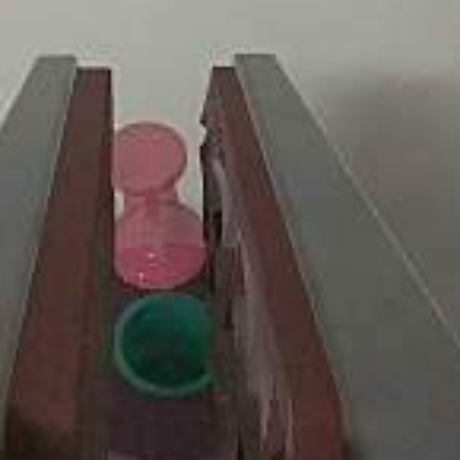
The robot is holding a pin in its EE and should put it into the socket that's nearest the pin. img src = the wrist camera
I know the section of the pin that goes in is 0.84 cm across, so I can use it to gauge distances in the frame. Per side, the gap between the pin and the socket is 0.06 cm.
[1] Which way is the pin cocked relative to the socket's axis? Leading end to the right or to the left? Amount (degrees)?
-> 4.6° right
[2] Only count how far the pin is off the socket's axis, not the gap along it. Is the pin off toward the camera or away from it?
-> away
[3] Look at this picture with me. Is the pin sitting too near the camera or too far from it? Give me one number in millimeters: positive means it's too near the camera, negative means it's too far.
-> -2.5 mm
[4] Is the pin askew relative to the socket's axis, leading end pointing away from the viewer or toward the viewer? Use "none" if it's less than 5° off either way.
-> none
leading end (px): (169,311)
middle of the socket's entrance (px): (169,341)
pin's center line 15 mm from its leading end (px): (153,217)
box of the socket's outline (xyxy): [120, 299, 218, 386]
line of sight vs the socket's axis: 31.4°
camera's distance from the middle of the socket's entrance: 8.8 cm
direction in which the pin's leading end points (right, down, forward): [0.13, 0.72, 0.69]
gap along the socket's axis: 1.2 mm
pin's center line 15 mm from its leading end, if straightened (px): (167,214)
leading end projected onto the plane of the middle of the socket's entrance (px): (169,318)
